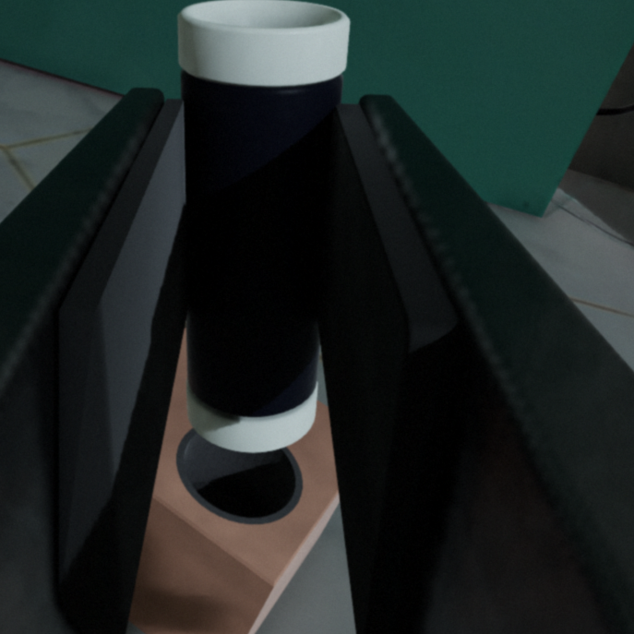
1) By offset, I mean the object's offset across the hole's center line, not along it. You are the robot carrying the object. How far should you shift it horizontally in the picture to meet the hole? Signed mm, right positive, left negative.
+2.1 mm
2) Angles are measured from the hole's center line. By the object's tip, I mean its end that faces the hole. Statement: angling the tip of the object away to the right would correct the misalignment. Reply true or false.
false
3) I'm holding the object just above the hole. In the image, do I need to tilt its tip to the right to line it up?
No
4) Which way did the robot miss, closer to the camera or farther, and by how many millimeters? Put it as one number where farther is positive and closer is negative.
-10.2 mm
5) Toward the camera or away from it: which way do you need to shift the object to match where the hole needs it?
Away
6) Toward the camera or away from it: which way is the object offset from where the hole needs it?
Toward
